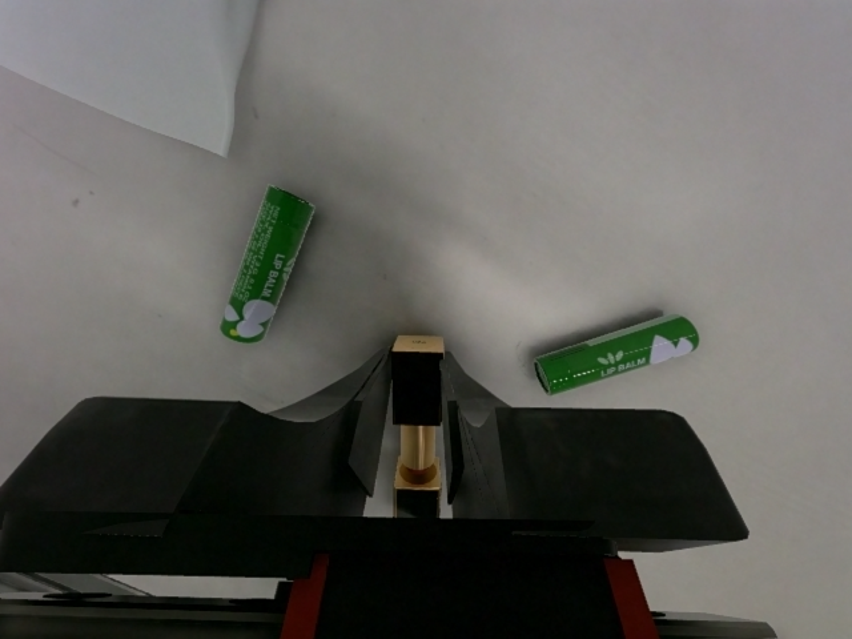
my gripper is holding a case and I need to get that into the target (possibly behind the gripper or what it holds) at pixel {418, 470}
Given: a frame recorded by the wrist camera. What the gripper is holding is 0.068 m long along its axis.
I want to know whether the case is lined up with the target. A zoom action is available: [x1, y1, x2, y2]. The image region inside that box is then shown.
[340, 340, 520, 520]
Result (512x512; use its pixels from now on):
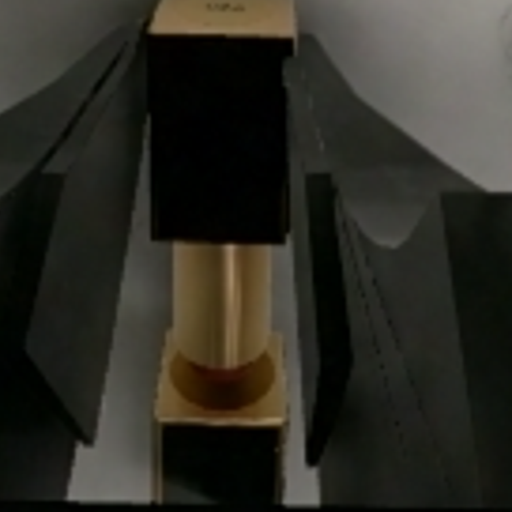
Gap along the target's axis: 1.1 mm
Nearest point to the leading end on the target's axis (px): (222,365)
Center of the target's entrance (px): (222,370)
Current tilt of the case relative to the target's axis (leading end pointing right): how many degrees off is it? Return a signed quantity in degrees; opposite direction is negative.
0.9
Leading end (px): (221,359)
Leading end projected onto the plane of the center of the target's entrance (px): (221,363)
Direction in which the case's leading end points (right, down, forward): [-0.02, 0.97, 0.25]
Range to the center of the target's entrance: 17.3 cm
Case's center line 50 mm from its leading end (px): (224,109)
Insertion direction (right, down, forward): [-0.03, 0.97, 0.23]
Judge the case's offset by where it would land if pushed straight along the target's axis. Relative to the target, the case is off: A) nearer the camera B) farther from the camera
B
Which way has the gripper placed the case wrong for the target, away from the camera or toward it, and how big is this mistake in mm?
Away from the camera, 1.6 mm.
